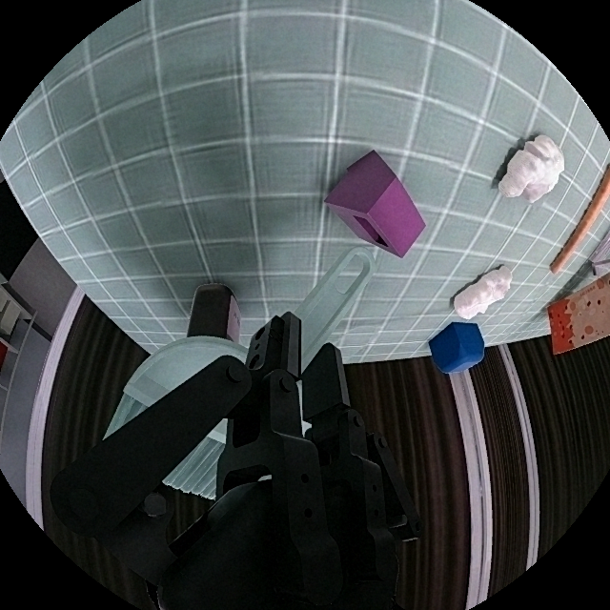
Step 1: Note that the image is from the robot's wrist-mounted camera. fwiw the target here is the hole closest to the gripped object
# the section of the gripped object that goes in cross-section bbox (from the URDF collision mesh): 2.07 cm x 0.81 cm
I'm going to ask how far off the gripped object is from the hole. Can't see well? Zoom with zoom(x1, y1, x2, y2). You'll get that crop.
zoom(260, 200, 450, 390)
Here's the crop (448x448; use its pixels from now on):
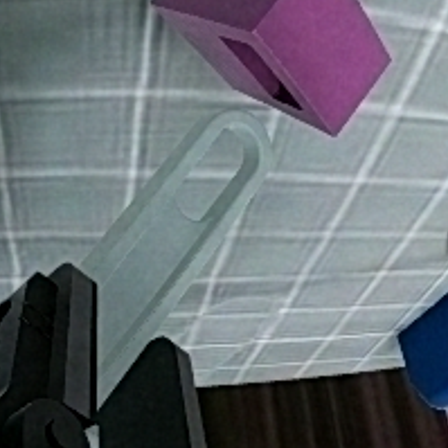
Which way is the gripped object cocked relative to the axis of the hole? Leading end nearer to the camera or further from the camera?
Further
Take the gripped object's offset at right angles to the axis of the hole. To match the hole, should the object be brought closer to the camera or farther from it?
Closer
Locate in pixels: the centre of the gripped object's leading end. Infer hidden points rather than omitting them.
(253, 121)
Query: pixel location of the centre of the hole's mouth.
(262, 73)
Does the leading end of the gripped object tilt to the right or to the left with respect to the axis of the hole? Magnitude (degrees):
Left, 1 deg
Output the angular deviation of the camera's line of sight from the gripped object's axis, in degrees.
66 deg
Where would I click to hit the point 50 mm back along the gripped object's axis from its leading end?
(123, 291)
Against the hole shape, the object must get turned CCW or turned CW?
CW
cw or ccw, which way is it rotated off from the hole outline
ccw
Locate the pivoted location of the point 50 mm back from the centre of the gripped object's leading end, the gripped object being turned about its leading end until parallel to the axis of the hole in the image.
(123, 286)
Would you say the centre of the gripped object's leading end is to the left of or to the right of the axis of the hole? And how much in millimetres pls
Right, 5.1 mm
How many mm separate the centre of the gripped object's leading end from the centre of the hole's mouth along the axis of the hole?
9.0 mm
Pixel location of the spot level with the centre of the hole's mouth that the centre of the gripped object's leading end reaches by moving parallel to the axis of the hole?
(276, 92)
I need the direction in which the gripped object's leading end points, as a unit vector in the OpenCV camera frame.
[0.62, -0.78, 0.08]
